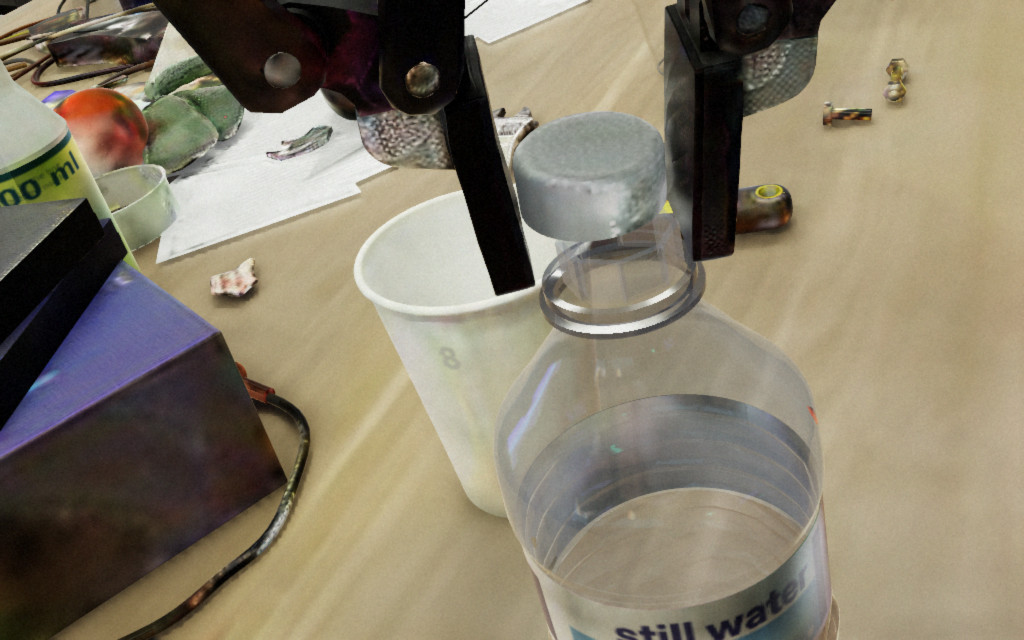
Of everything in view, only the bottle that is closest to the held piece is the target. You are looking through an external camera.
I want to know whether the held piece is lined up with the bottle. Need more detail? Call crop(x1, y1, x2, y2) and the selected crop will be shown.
crop(460, 50, 710, 300)
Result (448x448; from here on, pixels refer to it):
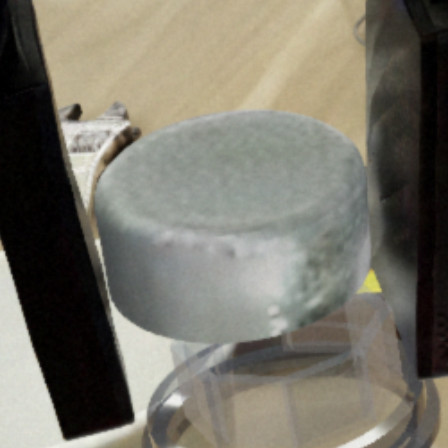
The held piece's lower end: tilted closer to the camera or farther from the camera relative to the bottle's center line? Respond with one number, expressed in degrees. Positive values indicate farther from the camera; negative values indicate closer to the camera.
4
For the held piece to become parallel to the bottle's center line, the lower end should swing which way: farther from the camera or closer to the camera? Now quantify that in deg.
Closer, 4°
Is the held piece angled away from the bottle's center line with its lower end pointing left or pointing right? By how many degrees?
Left, 2°
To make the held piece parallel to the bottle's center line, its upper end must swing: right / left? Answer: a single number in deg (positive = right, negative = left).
-2
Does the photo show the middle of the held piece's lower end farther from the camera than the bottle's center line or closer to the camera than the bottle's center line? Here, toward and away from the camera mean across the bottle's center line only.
Farther
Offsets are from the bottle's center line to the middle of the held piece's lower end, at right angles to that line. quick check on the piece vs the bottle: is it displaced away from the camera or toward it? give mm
away from the camera, 6 mm
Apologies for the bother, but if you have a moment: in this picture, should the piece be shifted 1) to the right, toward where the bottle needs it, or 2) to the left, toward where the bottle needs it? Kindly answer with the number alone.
1
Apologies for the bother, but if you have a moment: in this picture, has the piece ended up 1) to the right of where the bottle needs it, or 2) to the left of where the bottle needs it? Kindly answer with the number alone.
2
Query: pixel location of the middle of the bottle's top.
[279, 326]
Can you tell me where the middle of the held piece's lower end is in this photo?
[238, 268]
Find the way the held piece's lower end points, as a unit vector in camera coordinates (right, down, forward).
[0.17, 0.78, 0.60]
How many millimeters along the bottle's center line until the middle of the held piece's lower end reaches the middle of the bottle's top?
4 mm
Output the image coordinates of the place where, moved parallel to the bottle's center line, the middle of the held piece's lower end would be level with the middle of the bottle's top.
[245, 303]
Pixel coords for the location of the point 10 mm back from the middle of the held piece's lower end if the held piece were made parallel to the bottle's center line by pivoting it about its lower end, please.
[220, 175]
